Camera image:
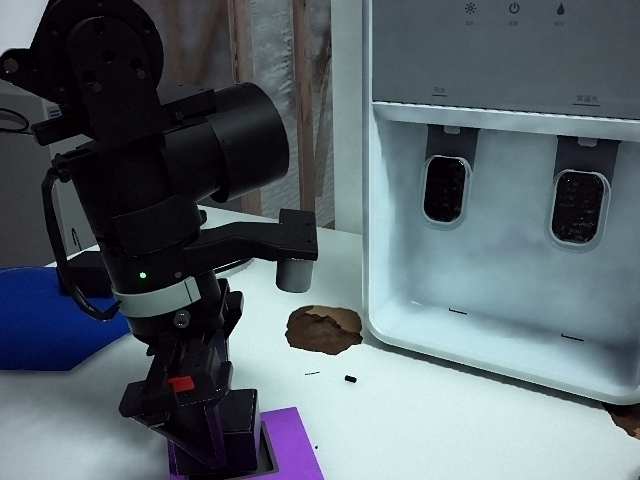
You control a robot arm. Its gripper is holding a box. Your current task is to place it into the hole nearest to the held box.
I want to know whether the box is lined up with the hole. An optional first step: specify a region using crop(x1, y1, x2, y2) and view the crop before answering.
crop(110, 280, 310, 480)
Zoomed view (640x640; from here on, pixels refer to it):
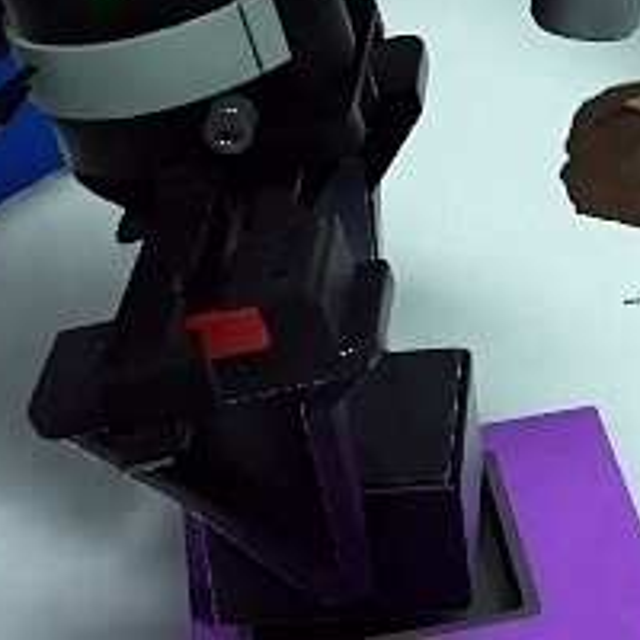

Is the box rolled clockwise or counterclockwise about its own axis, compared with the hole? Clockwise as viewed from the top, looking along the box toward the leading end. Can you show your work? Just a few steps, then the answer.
Across its leading end, its midline runs from (234, 550) to (478, 534)
Matched to the hole, that would run from (232, 567) to (476, 518)
So it's rolled about 12° clockwise
Answer: Clockwise

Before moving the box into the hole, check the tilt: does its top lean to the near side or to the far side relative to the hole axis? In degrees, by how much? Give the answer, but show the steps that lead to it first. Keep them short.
If it were straight, the box would be seen about 53° from end-on
It's seen about 53° from end-on
Its top leans 53 - 53 = 0°
Answer: 0°

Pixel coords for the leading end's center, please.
(356, 542)

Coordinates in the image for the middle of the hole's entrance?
(376, 552)

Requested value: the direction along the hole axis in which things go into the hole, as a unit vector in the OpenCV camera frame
[0.02, 0.93, 0.36]

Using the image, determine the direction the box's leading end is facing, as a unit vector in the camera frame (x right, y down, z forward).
[0.05, 0.93, 0.36]

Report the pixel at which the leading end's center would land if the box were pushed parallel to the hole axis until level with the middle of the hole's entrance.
(357, 552)

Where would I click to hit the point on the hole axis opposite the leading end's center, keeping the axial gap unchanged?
(376, 543)
